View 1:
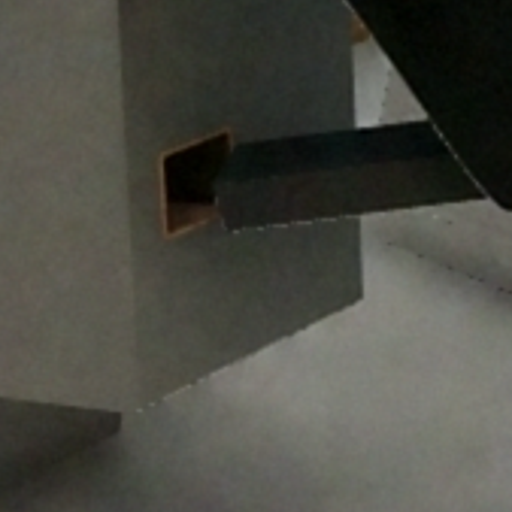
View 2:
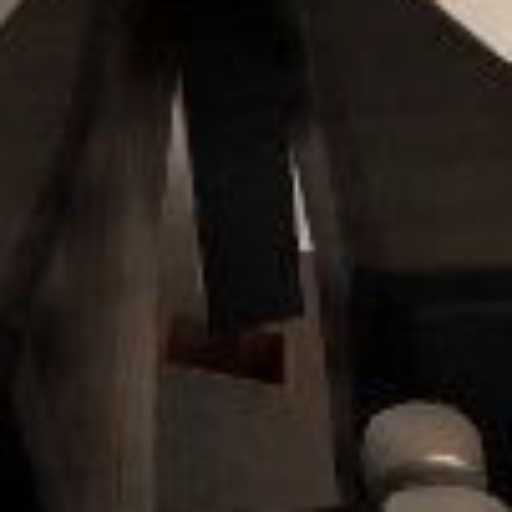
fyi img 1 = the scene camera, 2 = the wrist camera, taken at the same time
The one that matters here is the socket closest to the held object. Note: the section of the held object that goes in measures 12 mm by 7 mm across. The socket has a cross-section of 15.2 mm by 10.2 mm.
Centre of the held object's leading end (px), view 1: [230, 187]
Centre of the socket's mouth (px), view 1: [198, 182]
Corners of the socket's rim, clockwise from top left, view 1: [163, 157], [228, 131], [232, 207], [167, 235]
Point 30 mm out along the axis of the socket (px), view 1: [401, 202]
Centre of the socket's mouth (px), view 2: [226, 347]
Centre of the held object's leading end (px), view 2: [251, 307]
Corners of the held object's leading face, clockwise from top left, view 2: [199, 296], [291, 278], [305, 318], [209, 338]
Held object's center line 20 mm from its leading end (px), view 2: [237, 167]
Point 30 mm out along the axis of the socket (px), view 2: [268, 122]
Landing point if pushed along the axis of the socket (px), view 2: [243, 352]
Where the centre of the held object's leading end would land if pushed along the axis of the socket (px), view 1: [188, 183]
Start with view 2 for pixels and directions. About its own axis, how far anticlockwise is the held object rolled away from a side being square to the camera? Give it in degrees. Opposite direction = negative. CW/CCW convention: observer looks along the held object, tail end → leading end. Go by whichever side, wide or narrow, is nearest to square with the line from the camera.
8
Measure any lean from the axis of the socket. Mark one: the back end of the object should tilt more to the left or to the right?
right
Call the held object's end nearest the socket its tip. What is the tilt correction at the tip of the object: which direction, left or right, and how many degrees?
Left, 14°
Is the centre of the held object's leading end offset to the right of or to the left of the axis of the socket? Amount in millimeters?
Right, 2.2 mm
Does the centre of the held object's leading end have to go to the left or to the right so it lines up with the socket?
Left
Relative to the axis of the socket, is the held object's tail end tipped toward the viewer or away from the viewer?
Toward
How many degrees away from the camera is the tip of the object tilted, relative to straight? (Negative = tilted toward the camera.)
10°
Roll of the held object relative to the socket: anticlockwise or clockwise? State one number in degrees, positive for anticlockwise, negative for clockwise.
13
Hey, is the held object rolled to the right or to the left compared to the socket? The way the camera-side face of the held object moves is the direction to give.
Right
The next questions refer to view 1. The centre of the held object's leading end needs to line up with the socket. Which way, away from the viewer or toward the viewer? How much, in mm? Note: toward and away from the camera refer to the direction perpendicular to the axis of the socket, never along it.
Away, 2.2 mm
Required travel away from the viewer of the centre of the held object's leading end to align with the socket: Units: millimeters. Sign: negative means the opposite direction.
2.2
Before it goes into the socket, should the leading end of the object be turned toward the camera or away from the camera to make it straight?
away
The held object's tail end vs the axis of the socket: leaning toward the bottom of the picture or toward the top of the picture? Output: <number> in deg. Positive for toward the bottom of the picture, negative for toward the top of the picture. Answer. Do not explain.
-12
